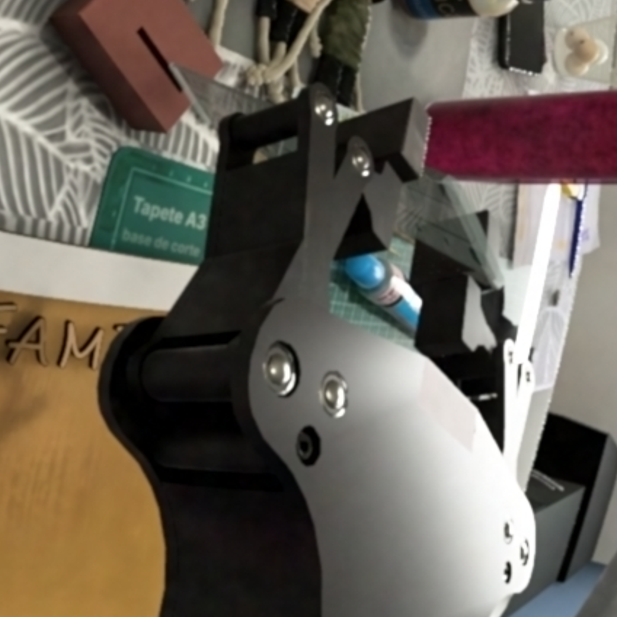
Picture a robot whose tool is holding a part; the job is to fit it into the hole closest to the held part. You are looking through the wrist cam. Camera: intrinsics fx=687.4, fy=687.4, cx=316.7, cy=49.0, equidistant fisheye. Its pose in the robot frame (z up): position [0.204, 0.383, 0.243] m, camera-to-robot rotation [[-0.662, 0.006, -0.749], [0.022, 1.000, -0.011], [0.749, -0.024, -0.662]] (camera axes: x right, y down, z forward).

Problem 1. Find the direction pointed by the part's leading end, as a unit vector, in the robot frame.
[-0.33, -0.13, -0.94]
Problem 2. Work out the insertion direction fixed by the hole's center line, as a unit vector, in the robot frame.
[0.00, 0.00, -1.00]
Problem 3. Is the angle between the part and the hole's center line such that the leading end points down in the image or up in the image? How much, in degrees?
8 degrees up
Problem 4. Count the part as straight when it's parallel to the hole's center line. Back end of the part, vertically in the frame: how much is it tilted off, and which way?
8°, down
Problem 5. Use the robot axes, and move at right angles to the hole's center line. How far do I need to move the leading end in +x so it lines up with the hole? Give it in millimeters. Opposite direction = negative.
+10.7
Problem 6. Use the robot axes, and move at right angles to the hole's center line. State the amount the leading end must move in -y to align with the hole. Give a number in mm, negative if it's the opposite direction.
+13.3
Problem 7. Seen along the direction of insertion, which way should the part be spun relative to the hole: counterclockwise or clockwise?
It should be spun counterclockwise.
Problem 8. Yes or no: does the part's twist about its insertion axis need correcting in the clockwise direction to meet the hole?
No
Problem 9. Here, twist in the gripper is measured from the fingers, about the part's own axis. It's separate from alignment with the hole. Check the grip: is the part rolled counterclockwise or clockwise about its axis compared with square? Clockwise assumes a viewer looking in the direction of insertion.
Clockwise
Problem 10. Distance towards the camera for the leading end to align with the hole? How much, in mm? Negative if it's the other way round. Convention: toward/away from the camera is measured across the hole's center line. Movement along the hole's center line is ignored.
+11.2
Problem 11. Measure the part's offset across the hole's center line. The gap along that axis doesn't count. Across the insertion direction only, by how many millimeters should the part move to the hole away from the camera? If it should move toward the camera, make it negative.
-11.2 mm
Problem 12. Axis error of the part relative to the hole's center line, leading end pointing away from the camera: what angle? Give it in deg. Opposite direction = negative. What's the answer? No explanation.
+19
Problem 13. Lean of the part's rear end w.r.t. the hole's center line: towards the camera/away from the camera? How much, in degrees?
19 degrees towards
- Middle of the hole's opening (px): x=161, y=60
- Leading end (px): x=188, y=93
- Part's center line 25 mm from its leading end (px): x=210, y=105
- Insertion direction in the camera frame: [-0.75, 0.02, 0.66]
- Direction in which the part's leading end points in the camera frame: [-0.48, -0.11, 0.87]
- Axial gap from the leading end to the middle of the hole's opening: 2.7 mm
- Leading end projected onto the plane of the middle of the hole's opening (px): x=184, y=93
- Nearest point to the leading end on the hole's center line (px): x=165, y=60
